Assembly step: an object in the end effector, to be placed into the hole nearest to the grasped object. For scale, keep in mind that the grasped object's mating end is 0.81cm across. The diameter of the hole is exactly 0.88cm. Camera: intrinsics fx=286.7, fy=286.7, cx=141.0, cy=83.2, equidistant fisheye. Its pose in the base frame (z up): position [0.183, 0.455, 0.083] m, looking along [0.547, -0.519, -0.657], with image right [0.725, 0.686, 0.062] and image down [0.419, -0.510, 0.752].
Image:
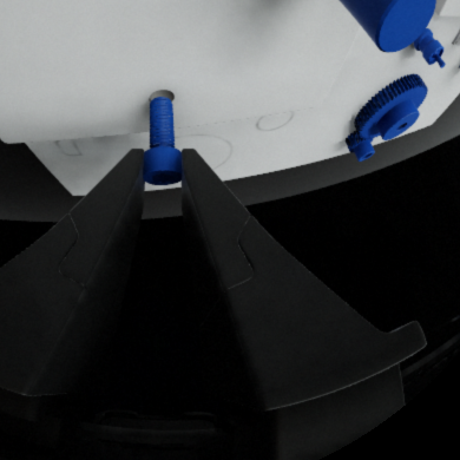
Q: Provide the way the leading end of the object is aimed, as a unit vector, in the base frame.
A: [0.05, 0.06, -1.00]
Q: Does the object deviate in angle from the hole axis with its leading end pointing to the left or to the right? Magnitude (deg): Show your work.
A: Leading end at (161, 103)
20 mm back along its center line: (162, 154)
If it were straight, that would be at (167, 154)
The difference has a component of 5.1 px to the left
At about 3.17 px/mm, that's 5.1 / 3.17 = 1.6 mm
Its rear end leans asin(1.6 / 20) = 5° that way, so its leading end points to the right
So: 5° right
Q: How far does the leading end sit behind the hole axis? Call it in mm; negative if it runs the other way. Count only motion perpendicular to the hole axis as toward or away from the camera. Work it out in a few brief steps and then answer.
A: Leading end at (161, 103), hole at (161, 98)
Gap along the axis ≈ 2.4 mm
Pushed straight in, it lands at (160, 98)
Its miss has a component of 0.0 px away from the viewer
Scale that way ≈ 1.7 px/mm
Offset = 0.0 / 1.7 = 0.0 mm
So: 0.0
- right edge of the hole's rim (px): (174, 96)
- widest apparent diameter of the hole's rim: 25 px
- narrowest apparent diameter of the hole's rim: 15 px
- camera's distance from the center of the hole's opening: 10.3 cm
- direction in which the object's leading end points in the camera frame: [0.02, -0.76, 0.65]
